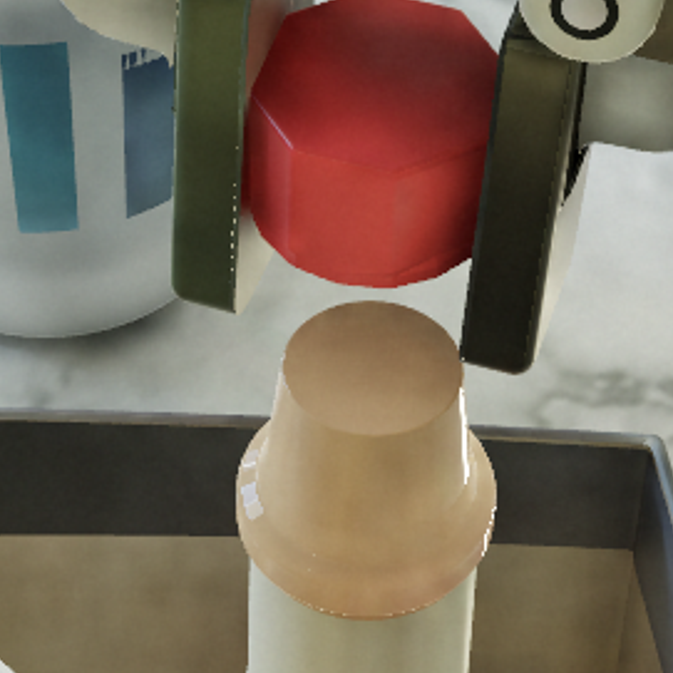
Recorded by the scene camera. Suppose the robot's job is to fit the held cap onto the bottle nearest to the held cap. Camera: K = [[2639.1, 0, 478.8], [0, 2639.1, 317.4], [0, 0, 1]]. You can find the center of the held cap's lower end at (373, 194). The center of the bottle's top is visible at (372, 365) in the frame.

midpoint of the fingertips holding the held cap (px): (370, 278)
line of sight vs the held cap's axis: 44.7°
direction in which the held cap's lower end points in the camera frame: [-0.07, 0.67, 0.74]
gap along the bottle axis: 16 mm
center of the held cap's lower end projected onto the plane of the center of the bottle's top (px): (367, 308)
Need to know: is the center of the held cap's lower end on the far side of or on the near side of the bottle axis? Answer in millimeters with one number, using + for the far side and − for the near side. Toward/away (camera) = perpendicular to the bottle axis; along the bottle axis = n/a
8
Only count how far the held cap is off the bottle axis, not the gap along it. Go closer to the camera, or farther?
Closer.
